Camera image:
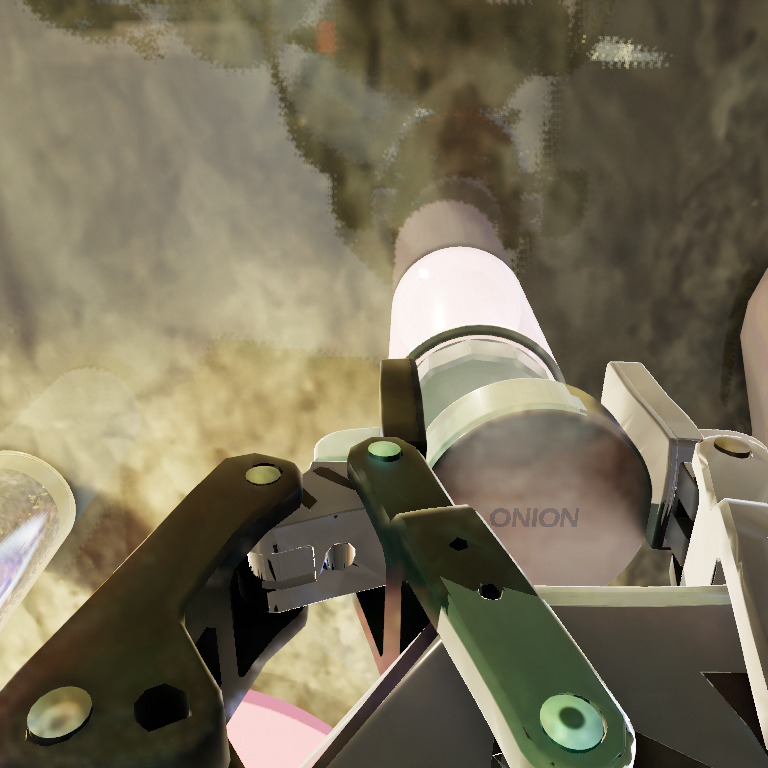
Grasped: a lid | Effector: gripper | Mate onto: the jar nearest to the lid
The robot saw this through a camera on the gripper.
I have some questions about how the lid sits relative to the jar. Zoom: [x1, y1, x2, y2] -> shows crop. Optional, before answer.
[250, 220, 700, 670]
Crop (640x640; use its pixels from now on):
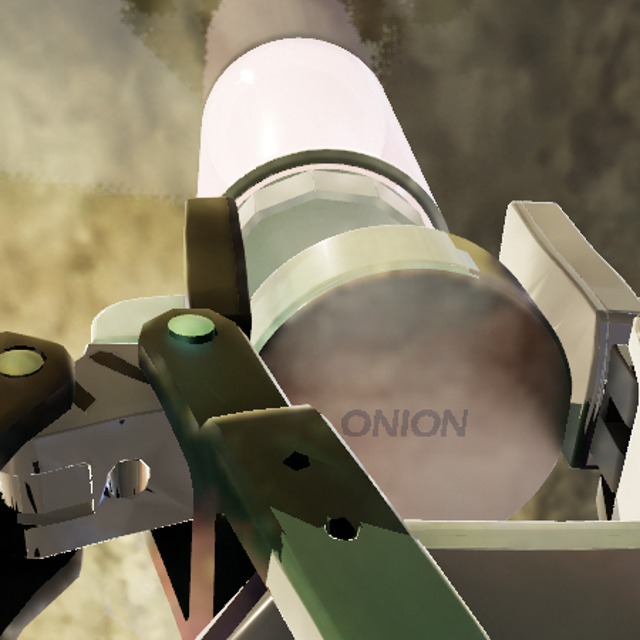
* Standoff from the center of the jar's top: 26 mm
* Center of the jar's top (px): (328, 300)
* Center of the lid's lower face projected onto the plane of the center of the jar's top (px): (362, 289)
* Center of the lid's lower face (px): (383, 372)
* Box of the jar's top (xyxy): [208, 190, 446, 402]

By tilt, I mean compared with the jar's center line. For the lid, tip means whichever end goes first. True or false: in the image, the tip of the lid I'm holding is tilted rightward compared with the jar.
False

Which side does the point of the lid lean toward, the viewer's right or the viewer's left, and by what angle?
The viewer's left, 4°
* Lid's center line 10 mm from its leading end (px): (398, 410)
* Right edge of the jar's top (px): (446, 275)
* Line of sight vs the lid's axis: 31 degrees
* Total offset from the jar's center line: 6 mm
